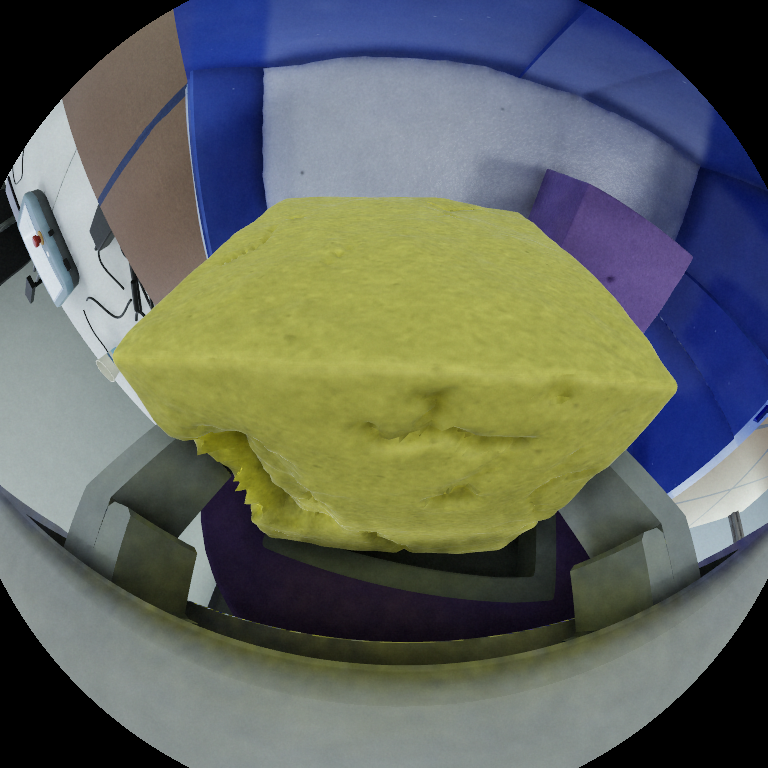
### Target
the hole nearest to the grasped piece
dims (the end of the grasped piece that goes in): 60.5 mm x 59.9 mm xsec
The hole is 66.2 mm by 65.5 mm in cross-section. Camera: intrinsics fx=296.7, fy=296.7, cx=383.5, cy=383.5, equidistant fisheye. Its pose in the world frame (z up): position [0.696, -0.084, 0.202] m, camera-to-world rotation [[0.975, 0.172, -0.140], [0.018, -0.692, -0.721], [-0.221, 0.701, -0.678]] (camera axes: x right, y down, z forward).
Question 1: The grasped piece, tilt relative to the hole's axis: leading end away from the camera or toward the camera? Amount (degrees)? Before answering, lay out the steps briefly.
If it were straight, the grasped piece would be seen about 31° from end-on
It's seen about 31° from end-on
Its back end leans 31 - 31 = 0°
Answer: 0°
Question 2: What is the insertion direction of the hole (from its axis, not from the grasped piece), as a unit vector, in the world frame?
[0.00, -1.00, 0.00]
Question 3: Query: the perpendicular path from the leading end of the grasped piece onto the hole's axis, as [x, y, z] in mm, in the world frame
[13.0, 0.0, -2.0]
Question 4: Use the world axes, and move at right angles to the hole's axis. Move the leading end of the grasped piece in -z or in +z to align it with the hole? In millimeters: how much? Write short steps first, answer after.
Move right ≈ 13.0 mm, along [1.00, 0.00, -0.01]
Move away from the camera ≈ 1.9 mm, along [-0.01, 0.00, -1.00]
z: 13.0 × -0.01 + 1.9 × -1.0 = -2.0 mm
Answer: 2.0 mm -z
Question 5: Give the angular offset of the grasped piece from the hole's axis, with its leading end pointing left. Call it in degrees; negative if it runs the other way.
0
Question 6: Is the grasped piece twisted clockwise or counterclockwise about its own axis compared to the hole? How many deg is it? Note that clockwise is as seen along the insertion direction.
10° counterclockwise
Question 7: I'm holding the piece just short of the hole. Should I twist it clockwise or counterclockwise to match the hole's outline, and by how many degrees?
Clockwise, 10 degrees.
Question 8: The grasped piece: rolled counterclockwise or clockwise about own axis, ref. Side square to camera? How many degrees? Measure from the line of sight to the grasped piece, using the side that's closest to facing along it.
1° counterclockwise
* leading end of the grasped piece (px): (389, 452)
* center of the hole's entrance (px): (433, 456)
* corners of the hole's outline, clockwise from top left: (359, 364), (527, 395), (534, 579), (289, 533)
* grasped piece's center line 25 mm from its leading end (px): (394, 395)
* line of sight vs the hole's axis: 31°
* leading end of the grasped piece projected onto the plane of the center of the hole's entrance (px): (389, 454)
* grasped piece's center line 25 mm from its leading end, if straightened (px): (393, 395)
